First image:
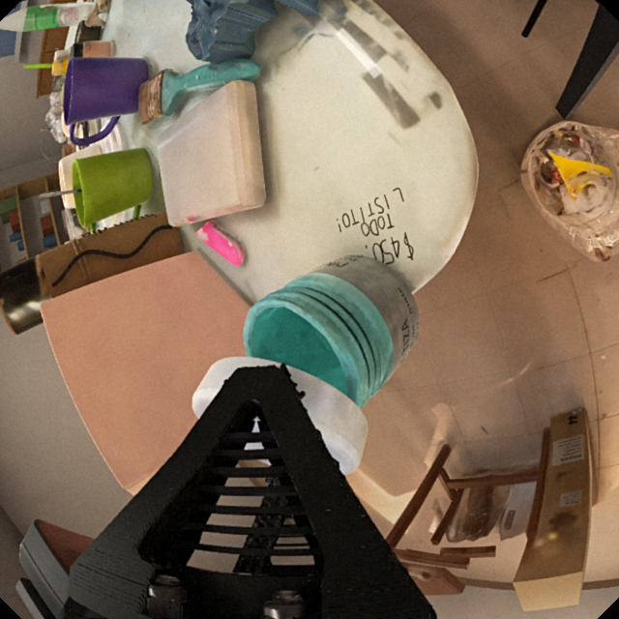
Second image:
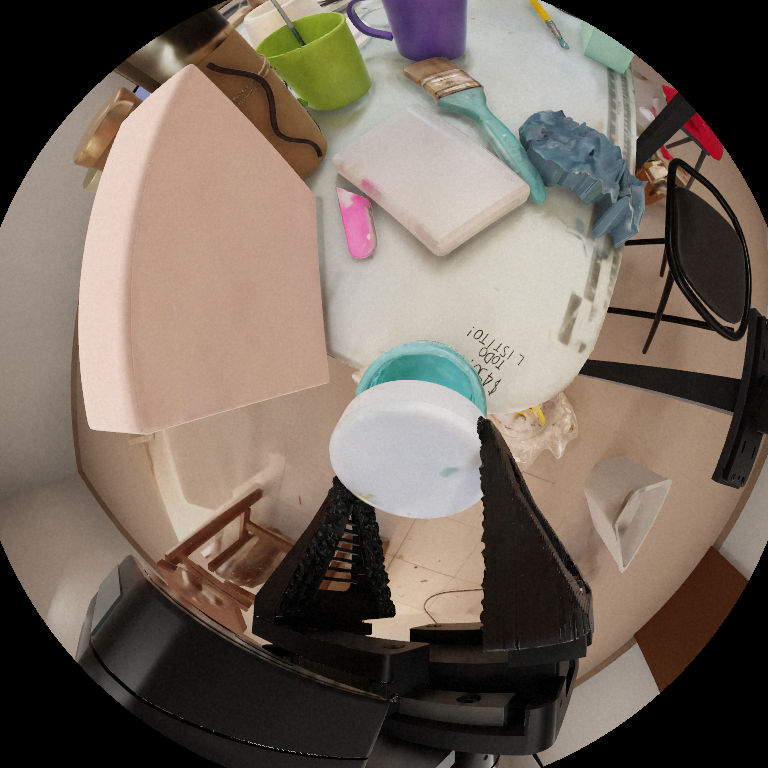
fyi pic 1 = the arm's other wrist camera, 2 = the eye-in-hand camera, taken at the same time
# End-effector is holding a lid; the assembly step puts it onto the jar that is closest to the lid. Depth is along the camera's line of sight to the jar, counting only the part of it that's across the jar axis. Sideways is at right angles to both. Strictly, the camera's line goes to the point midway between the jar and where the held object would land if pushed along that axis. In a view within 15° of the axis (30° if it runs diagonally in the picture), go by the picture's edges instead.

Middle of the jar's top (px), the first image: (292, 369)
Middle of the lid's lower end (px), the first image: (284, 410)
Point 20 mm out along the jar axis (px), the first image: (259, 393)
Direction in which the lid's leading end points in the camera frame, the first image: [0.30, -0.66, 0.69]
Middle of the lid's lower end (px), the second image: (414, 446)
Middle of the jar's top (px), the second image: (419, 413)
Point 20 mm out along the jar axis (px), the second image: (415, 423)
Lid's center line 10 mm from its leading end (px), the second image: (411, 463)
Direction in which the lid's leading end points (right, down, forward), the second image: [0.23, -0.52, 0.82]
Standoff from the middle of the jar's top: 16 mm
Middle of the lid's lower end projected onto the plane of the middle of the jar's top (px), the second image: (417, 435)
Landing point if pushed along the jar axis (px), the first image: (309, 389)
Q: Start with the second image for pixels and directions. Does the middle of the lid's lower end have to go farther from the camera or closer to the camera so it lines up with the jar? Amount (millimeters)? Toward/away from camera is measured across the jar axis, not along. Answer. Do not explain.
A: 11 mm closer
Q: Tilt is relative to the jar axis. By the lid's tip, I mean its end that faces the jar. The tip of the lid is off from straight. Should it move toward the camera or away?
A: away
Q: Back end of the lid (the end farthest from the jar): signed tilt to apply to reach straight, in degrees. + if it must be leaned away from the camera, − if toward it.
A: -24°
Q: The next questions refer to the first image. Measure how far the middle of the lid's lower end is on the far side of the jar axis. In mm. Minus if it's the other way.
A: -1
